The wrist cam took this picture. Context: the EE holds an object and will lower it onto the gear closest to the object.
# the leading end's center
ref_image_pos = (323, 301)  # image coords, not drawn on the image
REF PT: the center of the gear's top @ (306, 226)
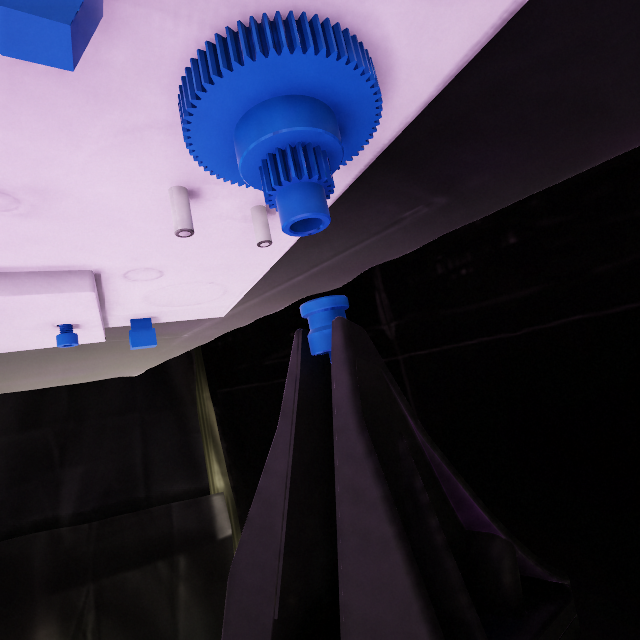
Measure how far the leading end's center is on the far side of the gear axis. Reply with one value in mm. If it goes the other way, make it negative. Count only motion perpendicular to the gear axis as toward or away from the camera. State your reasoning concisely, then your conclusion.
Leading end at (323, 301), gear at (306, 226)
Gap along the axis ≈ 23.4 mm
Pushed straight on, it lands at (307, 228)
Its miss has a component of 2.3 px farther from the camera
Scale that way ≈ 1.35 px/mm
Offset = 2.3 / 1.35 = 1.7 mm
Answer: +1.7

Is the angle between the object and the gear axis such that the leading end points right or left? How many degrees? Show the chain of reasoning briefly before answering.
Leading end at (323, 301)
10 mm back along its center line: (330, 334)
If it were straight, that would be at (330, 334)
The difference has a component of 0.1 px right
At about 3.41 px/mm, that's 0.1 / 3.41 = 0.0 mm
Its back end leans asin(0.0 / 10) = 0° that way
Answer: 0°

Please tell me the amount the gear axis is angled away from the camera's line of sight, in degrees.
66

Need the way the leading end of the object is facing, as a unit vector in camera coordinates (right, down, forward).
[-0.21, -0.97, 0.14]

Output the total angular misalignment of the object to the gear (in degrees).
1
